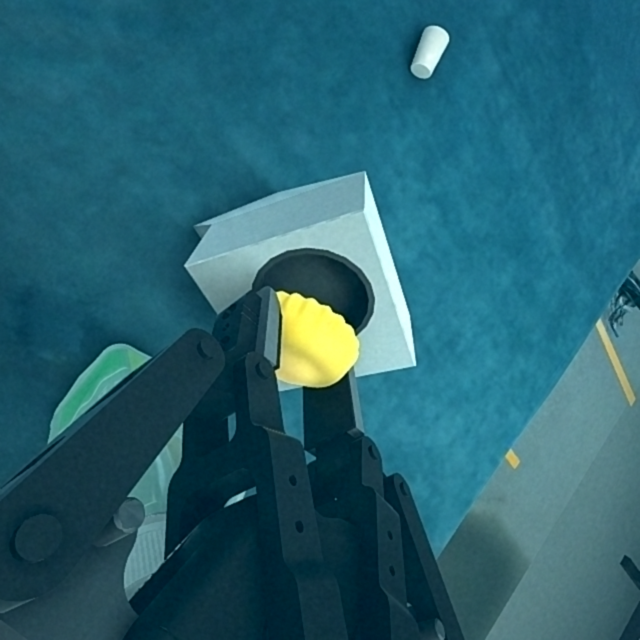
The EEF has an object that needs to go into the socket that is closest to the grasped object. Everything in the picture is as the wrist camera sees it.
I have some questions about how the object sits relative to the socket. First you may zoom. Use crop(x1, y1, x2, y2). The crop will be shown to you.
crop(190, 200, 380, 390)
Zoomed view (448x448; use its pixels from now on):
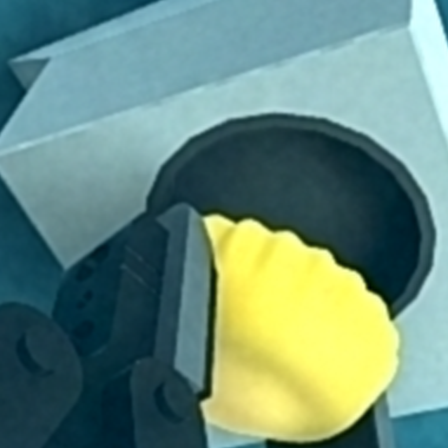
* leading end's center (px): (273, 295)
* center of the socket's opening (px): (288, 242)
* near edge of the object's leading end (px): (274, 220)
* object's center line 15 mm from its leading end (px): (238, 370)
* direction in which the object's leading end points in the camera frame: [0.35, -0.80, 0.49]
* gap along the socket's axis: 15 mm
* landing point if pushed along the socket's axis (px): (283, 241)

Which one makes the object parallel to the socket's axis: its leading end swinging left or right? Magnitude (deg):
13 degrees left

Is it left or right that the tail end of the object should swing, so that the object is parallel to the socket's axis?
right

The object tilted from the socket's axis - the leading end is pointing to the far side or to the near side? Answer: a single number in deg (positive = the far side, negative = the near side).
-20

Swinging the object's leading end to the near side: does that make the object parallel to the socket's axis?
no
